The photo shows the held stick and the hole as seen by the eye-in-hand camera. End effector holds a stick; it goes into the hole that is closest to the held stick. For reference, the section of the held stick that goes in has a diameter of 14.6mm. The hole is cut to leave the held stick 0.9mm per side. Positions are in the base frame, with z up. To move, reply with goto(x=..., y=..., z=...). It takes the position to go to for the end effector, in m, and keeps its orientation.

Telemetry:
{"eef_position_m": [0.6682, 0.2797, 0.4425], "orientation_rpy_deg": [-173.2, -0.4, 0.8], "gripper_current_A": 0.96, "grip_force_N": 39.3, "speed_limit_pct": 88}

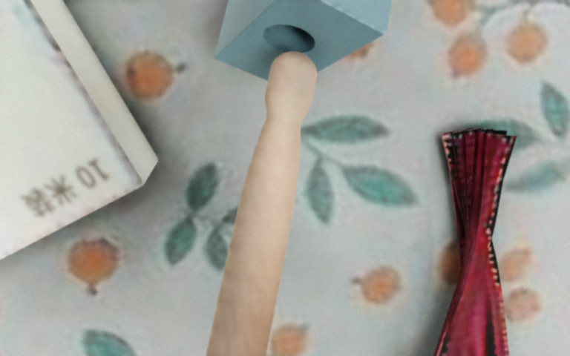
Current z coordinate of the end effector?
0.4425
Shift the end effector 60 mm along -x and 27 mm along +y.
goto(x=0.6082, y=0.3067, z=0.4425)
